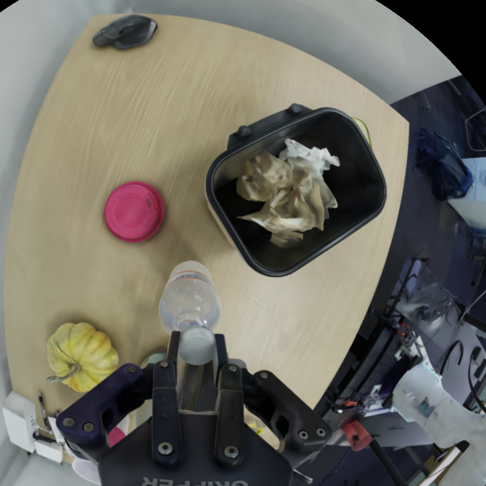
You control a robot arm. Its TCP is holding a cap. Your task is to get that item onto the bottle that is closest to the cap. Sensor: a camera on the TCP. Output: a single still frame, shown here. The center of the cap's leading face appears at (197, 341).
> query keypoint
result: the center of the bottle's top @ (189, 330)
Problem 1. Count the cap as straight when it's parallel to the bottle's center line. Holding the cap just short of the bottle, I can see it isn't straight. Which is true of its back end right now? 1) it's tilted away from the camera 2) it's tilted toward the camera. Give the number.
1
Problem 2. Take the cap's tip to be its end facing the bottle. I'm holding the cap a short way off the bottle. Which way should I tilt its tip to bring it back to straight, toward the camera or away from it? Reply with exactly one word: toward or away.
away
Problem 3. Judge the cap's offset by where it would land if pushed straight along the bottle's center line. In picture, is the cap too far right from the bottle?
Yes
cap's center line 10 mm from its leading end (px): (197, 349)
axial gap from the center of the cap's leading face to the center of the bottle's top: 20 mm
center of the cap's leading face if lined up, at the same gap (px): (189, 341)
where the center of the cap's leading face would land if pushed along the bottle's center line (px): (196, 330)
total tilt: 7 degrees
